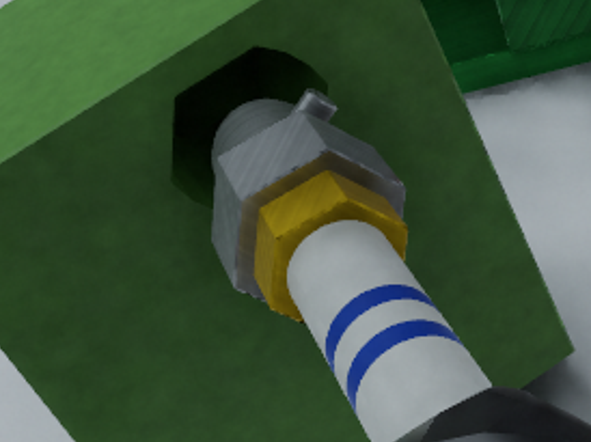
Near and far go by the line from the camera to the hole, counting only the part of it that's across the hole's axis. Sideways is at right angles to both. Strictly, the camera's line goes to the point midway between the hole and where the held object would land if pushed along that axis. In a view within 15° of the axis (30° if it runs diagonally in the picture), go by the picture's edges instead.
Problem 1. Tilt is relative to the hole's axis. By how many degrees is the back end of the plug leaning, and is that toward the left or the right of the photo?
4°, toward the left.
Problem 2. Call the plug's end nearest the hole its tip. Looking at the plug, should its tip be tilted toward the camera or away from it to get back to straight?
toward
